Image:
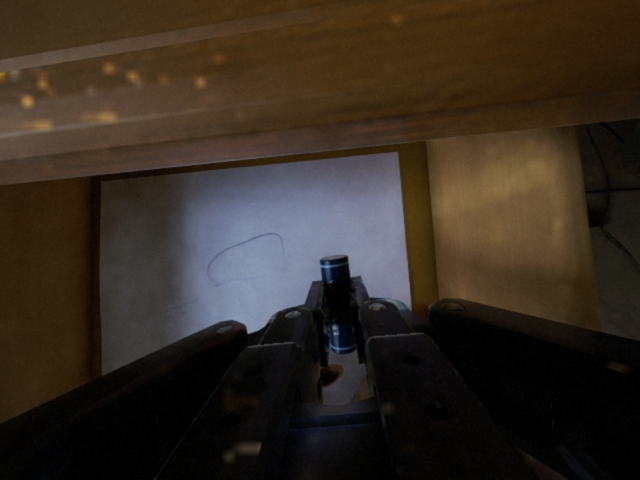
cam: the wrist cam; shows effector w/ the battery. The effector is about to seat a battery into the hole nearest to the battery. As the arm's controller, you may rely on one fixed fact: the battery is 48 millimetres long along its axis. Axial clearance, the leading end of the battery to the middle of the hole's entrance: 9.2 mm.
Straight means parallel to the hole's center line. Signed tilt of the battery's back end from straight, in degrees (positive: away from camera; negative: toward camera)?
-11°

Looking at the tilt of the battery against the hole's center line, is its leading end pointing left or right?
Left
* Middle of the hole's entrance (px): x=324, y=375
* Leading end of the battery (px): x=344, y=348
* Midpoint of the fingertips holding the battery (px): x=338, y=297
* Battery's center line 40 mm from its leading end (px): x=334, y=272
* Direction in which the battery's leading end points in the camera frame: [0.13, 0.99, 0.08]
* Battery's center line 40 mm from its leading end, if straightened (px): x=317, y=274
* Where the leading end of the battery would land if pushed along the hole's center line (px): x=350, y=365
